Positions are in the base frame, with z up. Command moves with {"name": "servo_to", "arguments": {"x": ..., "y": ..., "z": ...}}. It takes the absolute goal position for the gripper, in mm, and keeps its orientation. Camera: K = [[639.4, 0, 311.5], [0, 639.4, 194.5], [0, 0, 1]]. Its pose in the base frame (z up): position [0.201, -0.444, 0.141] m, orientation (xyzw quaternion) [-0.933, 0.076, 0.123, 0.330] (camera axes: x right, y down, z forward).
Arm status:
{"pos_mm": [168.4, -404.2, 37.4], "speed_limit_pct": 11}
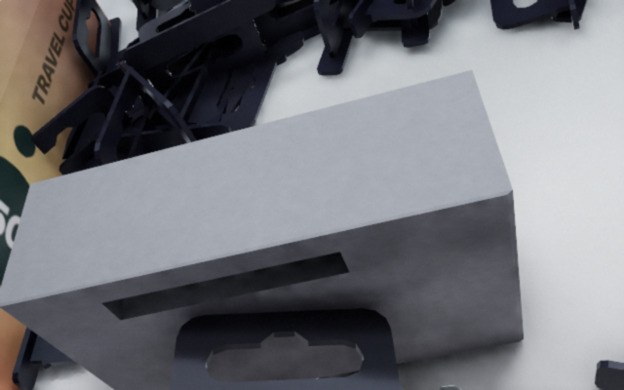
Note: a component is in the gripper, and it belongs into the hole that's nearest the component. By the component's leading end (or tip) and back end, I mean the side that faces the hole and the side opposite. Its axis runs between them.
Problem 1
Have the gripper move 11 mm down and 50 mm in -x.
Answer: {"name": "servo_to", "arguments": {"x": 118.4, "y": -404.2, "z": 26.4}}
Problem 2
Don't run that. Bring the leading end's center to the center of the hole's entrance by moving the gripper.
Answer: {"name": "servo_to", "arguments": {"x": 161.0, "y": -403.8, "z": 50.4}}
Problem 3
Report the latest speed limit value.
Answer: 11%
